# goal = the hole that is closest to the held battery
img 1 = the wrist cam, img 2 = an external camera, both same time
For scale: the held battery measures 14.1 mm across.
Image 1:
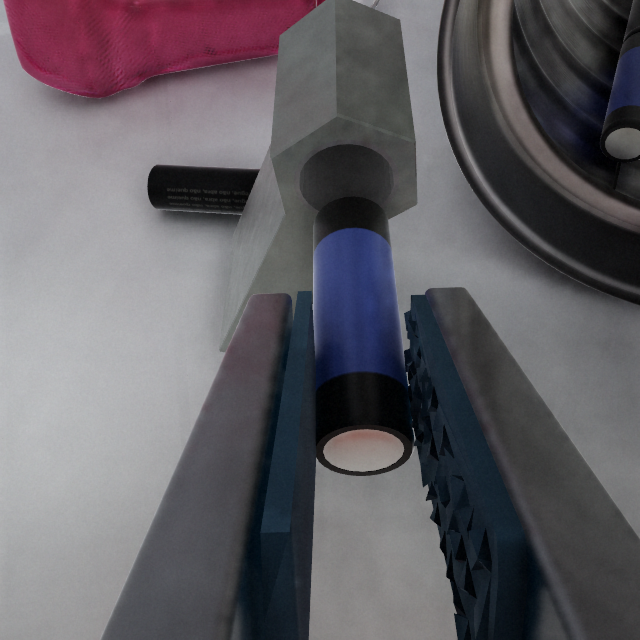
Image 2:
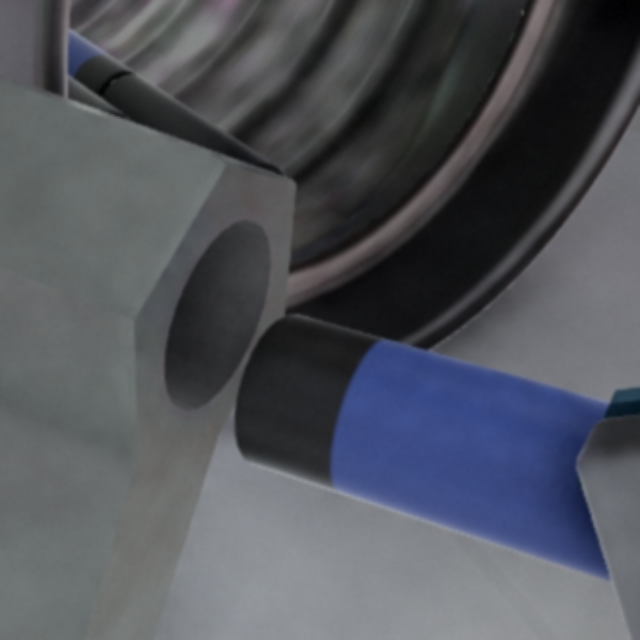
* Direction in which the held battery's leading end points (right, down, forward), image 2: [-0.91, -0.29, 0.28]
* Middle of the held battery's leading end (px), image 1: [350, 220]
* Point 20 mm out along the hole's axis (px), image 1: [348, 263]
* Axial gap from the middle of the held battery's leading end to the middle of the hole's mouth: 4 mm
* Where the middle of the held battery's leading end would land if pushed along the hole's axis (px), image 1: [350, 205]
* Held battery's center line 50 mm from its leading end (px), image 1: [363, 449]
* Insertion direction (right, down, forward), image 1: [0.01, -0.80, 0.60]
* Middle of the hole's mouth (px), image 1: [346, 182]
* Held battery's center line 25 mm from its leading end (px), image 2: [518, 464]
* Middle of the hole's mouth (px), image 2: [220, 317]
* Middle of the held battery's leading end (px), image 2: [256, 384]
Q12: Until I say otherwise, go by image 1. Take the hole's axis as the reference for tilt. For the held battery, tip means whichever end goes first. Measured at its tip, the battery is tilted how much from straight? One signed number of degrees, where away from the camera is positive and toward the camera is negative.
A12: +6°
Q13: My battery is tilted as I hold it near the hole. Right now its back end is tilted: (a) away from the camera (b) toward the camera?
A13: b
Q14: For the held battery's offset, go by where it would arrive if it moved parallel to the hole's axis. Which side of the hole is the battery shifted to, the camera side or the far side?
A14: The far side, 6 mm.
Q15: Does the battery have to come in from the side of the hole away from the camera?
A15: Yes
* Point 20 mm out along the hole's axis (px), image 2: [426, 400]
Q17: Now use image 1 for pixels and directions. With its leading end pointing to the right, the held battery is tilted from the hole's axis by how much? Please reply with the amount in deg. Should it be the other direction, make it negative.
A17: -1
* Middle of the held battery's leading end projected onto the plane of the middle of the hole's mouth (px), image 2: [219, 368]
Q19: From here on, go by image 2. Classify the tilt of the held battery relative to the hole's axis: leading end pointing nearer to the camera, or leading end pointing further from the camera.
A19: Further
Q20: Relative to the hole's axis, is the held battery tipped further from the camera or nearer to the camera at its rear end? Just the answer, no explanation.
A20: Nearer
